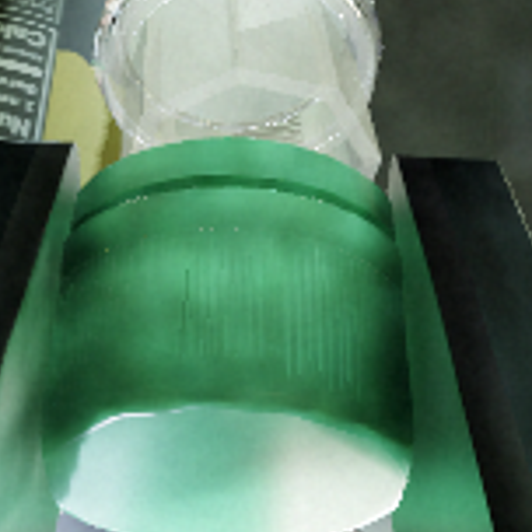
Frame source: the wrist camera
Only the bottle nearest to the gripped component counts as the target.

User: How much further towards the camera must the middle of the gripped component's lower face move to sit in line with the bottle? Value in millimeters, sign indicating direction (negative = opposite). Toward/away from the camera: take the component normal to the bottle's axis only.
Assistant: 0

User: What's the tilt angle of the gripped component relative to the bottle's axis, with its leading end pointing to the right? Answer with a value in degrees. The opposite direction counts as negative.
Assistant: 5

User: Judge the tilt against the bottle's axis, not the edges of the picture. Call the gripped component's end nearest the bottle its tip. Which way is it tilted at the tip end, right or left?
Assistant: right

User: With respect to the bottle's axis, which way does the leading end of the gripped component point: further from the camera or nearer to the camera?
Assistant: Nearer

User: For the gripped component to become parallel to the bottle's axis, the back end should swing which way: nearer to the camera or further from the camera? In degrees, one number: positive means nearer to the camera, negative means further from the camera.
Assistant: 13

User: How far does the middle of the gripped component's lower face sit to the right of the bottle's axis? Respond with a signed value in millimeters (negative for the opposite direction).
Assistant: -2

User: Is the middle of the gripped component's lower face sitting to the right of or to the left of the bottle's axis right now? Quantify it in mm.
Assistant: Left, 2 mm

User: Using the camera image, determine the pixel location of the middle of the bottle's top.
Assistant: (250, 175)

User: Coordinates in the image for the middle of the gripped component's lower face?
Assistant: (233, 240)

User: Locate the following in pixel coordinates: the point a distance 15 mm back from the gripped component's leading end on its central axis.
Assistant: (226, 436)

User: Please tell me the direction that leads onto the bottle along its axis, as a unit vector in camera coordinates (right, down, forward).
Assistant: [-0.09, -0.56, 0.82]

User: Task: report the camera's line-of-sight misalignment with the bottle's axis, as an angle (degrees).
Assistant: 40 deg

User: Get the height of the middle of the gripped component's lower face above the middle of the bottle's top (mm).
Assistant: 7 mm

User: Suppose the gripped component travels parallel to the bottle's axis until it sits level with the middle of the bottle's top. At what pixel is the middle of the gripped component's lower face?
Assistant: (229, 180)

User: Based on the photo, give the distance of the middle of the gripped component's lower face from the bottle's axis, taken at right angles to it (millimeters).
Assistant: 2 mm
